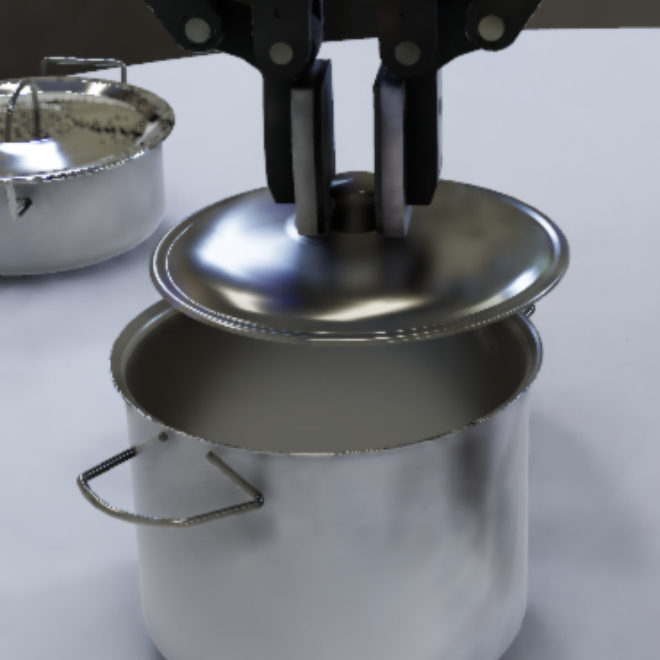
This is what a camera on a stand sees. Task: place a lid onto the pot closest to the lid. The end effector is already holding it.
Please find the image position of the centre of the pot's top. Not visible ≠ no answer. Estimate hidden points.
(324, 348)
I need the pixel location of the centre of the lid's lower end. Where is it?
(357, 254)
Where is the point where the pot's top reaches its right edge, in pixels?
(543, 342)
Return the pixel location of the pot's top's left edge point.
(108, 355)
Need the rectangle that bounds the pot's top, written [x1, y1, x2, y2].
[107, 261, 544, 454]
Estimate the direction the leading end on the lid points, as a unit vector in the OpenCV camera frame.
[0.07, 0.91, 0.41]
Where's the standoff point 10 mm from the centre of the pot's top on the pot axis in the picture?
(322, 307)
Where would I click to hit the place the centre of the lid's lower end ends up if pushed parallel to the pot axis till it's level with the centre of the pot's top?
(358, 287)
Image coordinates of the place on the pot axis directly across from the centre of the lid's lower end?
(322, 314)
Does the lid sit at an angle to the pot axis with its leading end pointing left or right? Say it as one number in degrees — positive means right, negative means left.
1
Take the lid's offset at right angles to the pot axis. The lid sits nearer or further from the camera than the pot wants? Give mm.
Further, 31.7 mm.
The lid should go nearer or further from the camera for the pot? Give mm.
Nearer, 31.7 mm.
